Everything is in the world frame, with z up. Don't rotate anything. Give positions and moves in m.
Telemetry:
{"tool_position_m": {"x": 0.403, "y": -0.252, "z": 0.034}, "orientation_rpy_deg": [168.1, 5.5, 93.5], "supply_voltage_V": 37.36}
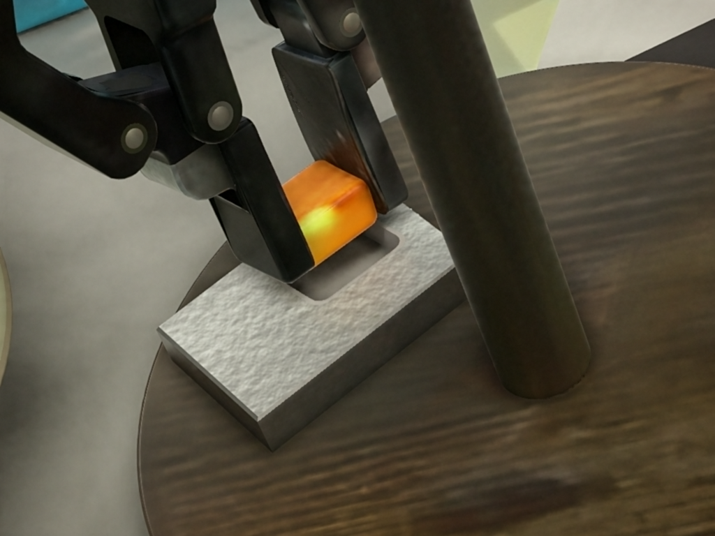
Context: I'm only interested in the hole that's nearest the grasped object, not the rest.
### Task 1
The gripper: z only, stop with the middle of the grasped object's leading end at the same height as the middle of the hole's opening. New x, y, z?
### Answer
{"x": 0.403, "y": -0.252, "z": 0.031}
